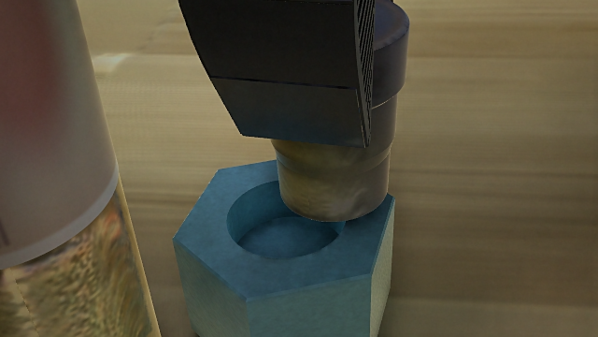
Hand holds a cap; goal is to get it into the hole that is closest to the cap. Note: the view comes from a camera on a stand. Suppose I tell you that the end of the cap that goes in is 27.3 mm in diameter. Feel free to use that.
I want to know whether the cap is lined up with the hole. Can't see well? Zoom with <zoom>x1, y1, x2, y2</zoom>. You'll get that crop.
<zoom>120, 27, 430, 337</zoom>
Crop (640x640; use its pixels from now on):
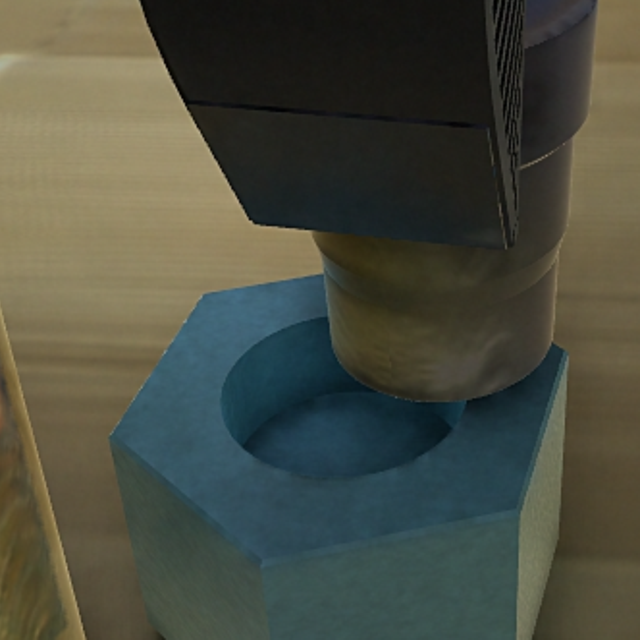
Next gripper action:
Move the cap 11.8 mm to the left and 9.0 mm nearer to the camera. Then slide it straight in.
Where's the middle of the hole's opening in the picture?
[344, 390]
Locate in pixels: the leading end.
[442, 332]
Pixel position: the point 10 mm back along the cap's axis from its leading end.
[439, 263]
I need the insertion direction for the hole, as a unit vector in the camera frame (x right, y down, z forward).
[0.04, 0.80, 0.60]
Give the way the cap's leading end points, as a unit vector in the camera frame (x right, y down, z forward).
[0.06, 0.81, 0.58]
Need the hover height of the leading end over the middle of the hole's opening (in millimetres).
0.7
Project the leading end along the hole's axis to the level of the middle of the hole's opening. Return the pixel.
[442, 336]
